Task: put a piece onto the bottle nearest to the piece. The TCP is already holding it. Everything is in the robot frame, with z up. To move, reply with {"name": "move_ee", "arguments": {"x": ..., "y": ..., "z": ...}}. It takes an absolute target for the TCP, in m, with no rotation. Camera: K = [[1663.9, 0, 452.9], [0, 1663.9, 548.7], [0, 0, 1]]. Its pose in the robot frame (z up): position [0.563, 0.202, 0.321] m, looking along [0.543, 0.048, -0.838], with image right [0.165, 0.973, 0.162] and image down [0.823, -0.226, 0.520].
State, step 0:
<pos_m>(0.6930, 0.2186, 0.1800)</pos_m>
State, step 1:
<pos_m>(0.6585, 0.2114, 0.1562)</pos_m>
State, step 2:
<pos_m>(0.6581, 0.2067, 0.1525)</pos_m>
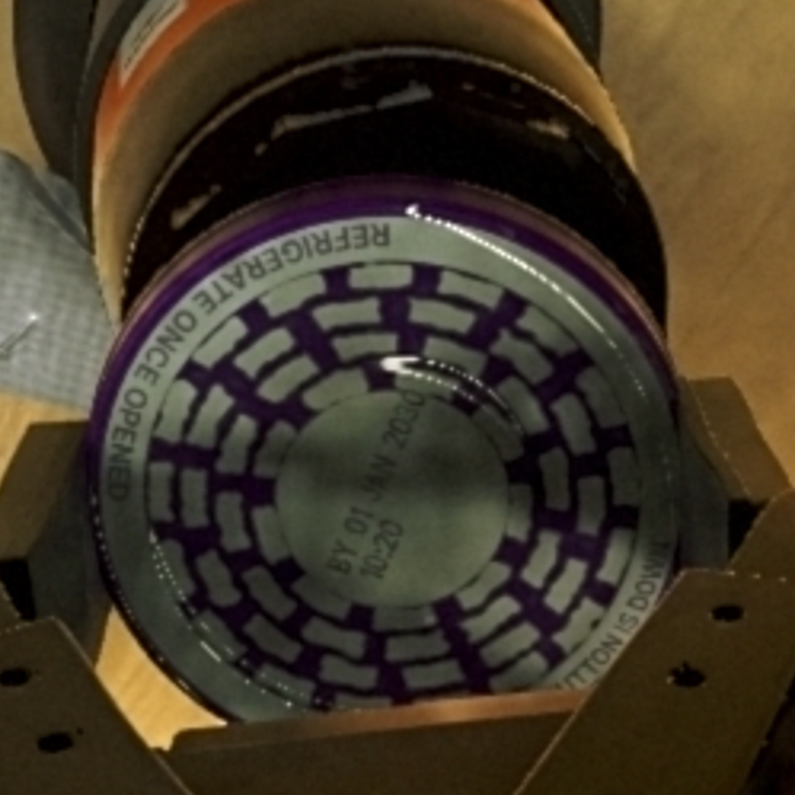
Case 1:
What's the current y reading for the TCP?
0.2067 m
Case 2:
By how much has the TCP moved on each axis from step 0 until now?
(-0.0349, -0.0119, -0.0275)
